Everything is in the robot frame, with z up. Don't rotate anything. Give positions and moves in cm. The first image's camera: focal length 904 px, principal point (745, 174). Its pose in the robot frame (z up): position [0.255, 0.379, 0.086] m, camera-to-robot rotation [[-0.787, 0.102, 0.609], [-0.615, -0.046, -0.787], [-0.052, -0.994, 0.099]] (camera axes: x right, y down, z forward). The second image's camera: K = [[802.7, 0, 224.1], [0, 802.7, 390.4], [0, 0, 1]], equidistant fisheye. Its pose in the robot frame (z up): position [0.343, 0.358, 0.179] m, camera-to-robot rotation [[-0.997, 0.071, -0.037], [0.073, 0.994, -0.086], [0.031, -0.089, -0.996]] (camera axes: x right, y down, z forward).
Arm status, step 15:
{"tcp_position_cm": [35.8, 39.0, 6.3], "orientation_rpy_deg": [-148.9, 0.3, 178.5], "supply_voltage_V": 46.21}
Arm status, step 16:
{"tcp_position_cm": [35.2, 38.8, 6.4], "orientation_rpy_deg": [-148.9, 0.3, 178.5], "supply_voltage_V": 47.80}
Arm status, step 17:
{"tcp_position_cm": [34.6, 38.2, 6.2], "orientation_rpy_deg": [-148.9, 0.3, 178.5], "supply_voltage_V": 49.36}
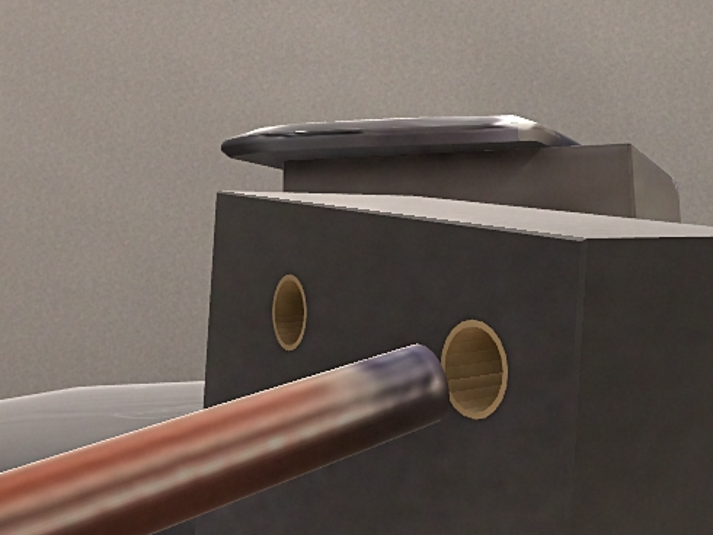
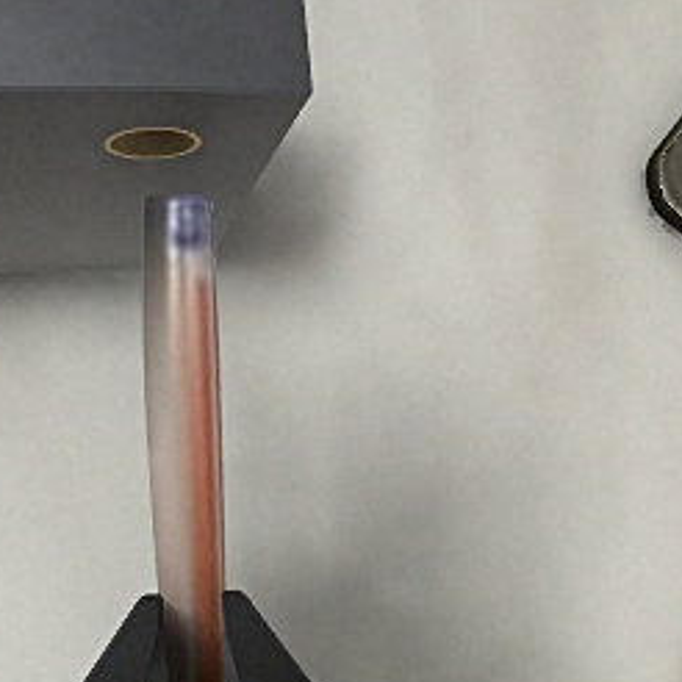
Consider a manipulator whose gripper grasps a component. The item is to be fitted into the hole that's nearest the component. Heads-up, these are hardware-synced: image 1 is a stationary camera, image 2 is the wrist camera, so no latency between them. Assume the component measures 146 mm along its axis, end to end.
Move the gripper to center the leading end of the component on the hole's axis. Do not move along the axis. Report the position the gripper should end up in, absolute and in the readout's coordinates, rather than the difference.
[34.9, 38.2, 6.2]

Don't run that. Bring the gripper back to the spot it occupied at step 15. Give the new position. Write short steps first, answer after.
Now at [34.6, 38.2, 6.2]
Move by [1.2, 0.8, 0.1]
x: 34.6 + 1.2 = 35.8
y: 38.2 + 0.8 = 39.0
z: 6.2 + 0.1 = 6.3
Answer: [35.8, 39.0, 6.3]

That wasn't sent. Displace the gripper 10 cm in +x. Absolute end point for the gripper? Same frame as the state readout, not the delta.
[44.6, 38.2, 6.2]
